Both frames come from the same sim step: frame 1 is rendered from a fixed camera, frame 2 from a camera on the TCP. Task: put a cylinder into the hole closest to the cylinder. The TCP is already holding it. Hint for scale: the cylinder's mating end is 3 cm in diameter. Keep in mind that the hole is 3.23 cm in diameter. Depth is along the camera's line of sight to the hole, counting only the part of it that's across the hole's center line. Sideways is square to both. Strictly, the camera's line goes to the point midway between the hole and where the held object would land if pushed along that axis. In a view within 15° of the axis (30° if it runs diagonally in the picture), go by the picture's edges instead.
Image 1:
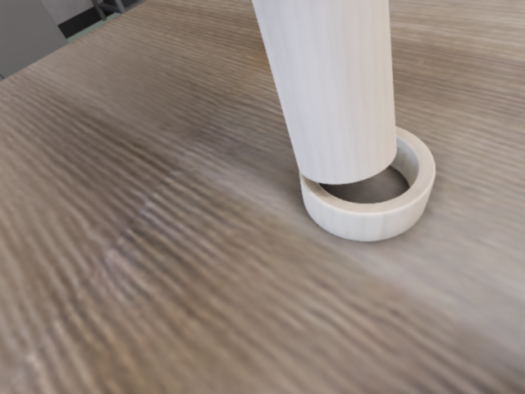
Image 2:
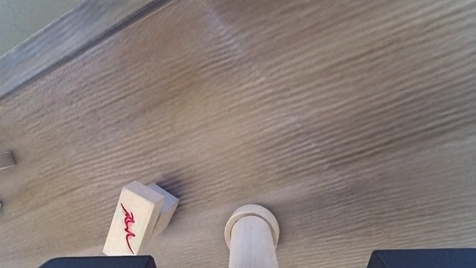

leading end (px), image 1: [344, 154]
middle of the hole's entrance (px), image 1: [363, 162]
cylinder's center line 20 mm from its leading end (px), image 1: [335, 94]
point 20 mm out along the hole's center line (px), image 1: [367, 111]
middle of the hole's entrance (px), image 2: [249, 237]
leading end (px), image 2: [251, 234]
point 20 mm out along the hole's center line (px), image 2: [243, 252]
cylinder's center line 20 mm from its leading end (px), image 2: [252, 250]
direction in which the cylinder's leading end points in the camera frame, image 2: [0.02, -0.16, 0.99]
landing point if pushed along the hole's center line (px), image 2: [252, 230]
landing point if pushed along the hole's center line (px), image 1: [344, 166]
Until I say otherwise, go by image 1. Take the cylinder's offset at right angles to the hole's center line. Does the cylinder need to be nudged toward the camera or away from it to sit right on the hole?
Away from it
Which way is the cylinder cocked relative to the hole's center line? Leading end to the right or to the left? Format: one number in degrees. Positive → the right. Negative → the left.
9
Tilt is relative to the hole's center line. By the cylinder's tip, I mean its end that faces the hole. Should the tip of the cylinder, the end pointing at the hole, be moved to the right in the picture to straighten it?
No
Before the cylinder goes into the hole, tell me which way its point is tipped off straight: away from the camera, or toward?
Toward
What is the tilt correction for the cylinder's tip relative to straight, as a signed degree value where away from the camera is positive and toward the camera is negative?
+11°
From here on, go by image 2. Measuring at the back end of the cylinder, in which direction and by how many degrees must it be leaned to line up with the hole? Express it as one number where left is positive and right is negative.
+14°
